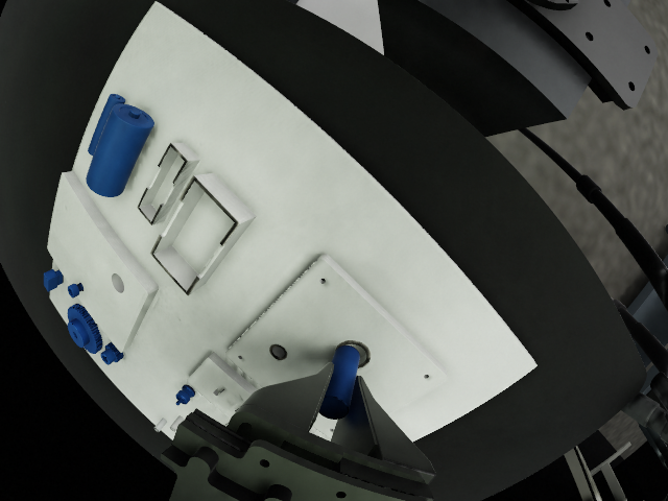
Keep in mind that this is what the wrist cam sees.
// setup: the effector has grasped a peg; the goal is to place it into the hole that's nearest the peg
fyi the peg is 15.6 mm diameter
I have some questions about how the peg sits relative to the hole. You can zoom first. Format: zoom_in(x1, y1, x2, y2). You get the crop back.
zoom_in(260, 330, 380, 450)
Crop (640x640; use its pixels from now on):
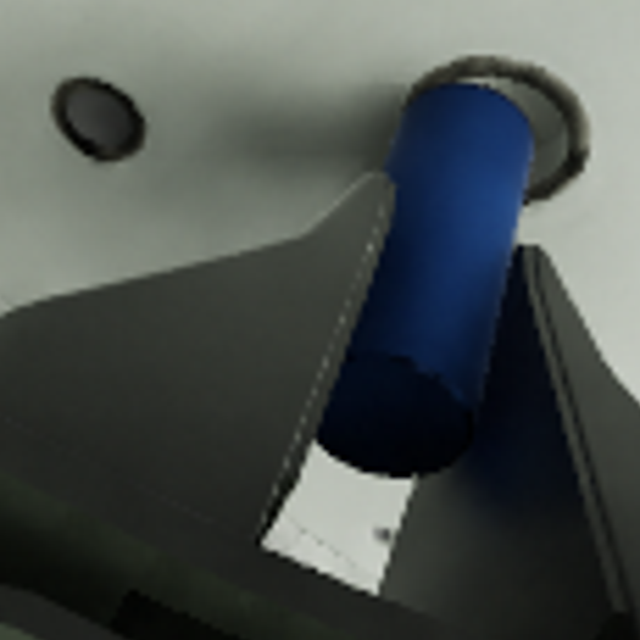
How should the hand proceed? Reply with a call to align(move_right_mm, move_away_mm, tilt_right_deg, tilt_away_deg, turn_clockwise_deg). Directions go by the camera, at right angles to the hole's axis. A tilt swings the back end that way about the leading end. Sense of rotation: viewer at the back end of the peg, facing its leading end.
align(3.2, 0.3, 0, 5, 0)
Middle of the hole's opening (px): (495, 136)
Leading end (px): (466, 137)
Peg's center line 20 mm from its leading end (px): (438, 237)
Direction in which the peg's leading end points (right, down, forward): [0.18, -0.21, 0.96]
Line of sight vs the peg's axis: 33°
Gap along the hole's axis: 0.0017 m
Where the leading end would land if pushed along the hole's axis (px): (468, 128)
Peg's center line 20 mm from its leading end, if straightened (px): (435, 249)
